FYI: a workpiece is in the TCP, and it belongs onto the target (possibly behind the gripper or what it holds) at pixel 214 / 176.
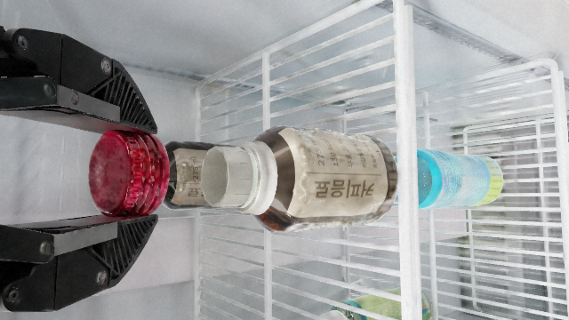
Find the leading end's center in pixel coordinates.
(146, 174)
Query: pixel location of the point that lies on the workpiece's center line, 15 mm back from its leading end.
(115, 173)
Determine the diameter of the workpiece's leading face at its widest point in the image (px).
82 px
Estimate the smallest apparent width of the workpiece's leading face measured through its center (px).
47 px
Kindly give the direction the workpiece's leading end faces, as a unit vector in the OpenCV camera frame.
[0.61, 0.05, 0.79]
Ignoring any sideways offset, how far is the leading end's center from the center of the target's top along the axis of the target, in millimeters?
39.8 mm
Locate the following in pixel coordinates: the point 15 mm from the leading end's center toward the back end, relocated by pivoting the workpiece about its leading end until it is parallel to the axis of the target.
(112, 173)
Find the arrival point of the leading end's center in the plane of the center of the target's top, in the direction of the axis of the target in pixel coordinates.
(222, 175)
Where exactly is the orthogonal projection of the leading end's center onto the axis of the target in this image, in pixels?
(139, 175)
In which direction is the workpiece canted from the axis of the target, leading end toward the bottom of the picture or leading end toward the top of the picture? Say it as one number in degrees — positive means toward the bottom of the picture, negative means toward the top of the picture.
0
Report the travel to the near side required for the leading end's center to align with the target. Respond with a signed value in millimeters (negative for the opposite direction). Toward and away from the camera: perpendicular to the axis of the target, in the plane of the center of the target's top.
-9.8
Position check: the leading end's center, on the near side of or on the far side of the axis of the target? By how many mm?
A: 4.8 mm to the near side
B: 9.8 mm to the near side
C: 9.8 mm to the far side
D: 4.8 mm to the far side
B
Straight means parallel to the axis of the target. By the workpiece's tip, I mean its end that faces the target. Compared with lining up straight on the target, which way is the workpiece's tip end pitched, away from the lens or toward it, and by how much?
Away from the lens, 14°
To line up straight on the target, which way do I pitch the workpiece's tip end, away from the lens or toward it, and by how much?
Toward the lens, 14°
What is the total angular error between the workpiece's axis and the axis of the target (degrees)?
14 deg
